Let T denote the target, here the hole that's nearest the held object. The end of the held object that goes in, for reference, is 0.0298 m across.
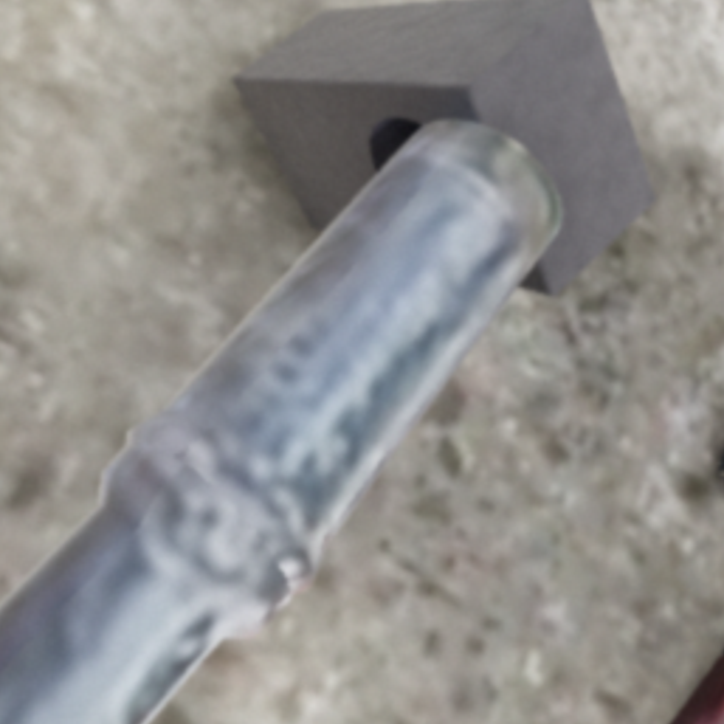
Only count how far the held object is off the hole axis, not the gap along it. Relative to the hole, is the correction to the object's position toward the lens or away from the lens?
Away from the lens
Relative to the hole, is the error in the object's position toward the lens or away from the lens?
Toward the lens
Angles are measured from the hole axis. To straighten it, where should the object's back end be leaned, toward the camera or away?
It should be leaned away from the camera.
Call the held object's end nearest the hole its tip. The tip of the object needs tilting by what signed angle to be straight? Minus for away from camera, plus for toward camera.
+9°
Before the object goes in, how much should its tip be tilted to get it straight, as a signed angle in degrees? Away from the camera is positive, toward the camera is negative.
-9°
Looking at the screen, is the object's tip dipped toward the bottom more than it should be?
No
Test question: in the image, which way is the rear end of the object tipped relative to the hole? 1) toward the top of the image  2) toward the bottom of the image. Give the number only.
2
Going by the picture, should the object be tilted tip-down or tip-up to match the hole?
tip-down
